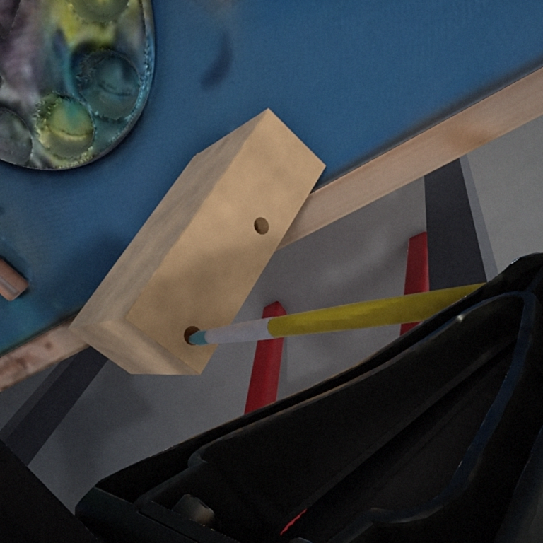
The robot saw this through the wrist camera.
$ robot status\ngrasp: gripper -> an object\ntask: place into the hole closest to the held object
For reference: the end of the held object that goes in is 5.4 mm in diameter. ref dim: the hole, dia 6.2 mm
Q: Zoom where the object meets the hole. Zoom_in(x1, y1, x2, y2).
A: zoom_in(150, 290, 250, 390)
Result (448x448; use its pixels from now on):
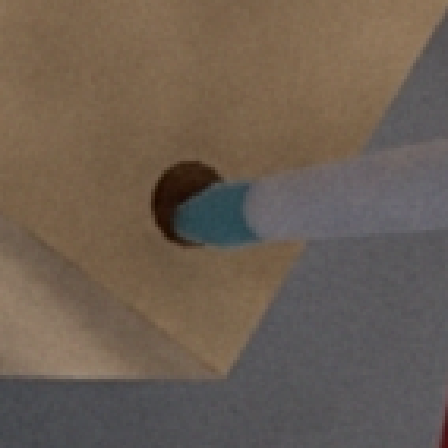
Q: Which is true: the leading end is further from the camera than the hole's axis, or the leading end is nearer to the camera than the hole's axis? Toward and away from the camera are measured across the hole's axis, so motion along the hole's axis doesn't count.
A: Nearer
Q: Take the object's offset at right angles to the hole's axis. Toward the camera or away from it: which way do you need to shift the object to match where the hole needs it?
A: Away
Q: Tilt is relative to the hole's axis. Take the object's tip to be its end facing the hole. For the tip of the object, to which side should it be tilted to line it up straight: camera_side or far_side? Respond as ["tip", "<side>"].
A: ["tip", "far_side"]
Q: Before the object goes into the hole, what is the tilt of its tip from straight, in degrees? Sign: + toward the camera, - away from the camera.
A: +4°
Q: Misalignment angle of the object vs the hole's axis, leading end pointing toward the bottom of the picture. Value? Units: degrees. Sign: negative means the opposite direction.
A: 1
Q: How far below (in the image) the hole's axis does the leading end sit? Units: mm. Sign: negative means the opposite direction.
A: 1
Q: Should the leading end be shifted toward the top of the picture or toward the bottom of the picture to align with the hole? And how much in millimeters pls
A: 1 mm up
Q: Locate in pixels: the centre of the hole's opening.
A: [191, 204]
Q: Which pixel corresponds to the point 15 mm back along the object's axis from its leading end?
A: [296, 205]
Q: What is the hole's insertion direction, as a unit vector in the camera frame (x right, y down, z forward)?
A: [-0.54, 0.13, 0.83]
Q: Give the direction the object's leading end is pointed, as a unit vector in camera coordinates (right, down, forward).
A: [-0.59, 0.16, 0.79]
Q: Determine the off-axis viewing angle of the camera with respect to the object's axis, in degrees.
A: 29
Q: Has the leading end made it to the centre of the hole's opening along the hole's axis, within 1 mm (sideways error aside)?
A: No
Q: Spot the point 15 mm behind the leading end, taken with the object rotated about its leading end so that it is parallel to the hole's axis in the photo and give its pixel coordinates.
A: [283, 212]
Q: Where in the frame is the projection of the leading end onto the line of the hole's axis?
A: [210, 202]
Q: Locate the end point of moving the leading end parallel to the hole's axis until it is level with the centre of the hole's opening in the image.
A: [164, 223]
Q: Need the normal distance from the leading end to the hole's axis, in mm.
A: 2
